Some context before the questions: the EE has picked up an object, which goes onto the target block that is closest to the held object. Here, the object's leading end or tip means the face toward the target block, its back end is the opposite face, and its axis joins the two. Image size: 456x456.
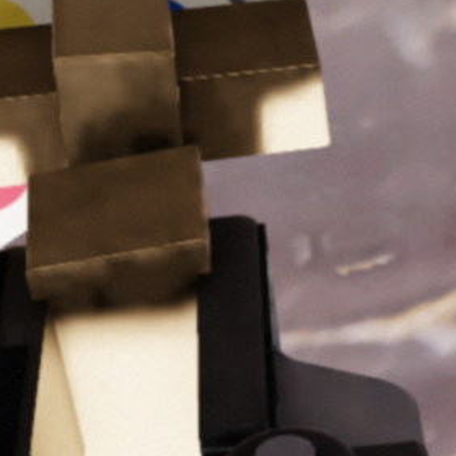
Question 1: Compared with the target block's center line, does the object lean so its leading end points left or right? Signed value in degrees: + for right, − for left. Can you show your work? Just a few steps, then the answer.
Leading end at (137, 281)
10 mm back along its center line: (140, 348)
If it were straight, that would be at (142, 344)
The difference has a component of 2.1 px left
At about 9.68 px/mm, that's 2.1 / 9.68 = 0.2 mm
Its back end leans asin(0.2 / 10) = 1° that way, so its leading end points right
Final answer: 1
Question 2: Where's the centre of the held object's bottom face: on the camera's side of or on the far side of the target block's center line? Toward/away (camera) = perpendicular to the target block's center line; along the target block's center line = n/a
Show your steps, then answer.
Leading end at (137, 281), target block at (132, 213)
Gap along the axis ≈ 5.8 mm
Pushed straight on, it lands at (134, 247)
Its miss has a component of 34.0 px away from the camera
Scale that way ≈ 7.08 px/mm
Offset = 34.0 / 7.08 = 4.8 mm
Final answer: Far side
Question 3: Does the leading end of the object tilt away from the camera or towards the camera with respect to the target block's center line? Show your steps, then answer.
Leading end at (137, 281)
10 mm back along its center line: (140, 348)
If it were straight, that would be at (142, 344)
The difference has a component of 4.0 px away from the camera
At about 7.09 px/mm, that's 4.0 / 7.09 = 0.6 mm
Its back end leans asin(0.6 / 10) = 3° that way, so its leading end points towards the camera
Final answer: Towards
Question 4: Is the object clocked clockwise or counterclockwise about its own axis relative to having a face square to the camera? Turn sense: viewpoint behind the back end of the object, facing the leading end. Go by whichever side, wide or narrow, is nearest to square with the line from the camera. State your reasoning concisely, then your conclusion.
Across its leading end, its midline runs from (55, 292) to (220, 269)
Square to the camera, that would run from (53, 285) to (220, 277)
So it's rolled about 7° counterclockwise
Final answer: Counterclockwise
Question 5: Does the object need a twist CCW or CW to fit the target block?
It needs a 4° twist CW.
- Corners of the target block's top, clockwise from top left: (48, 60), (176, 48), (205, 347), (92, 359)
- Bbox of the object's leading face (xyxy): [29, 143, 237, 403]
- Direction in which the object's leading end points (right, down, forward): [-0.08, -0.66, 0.74]
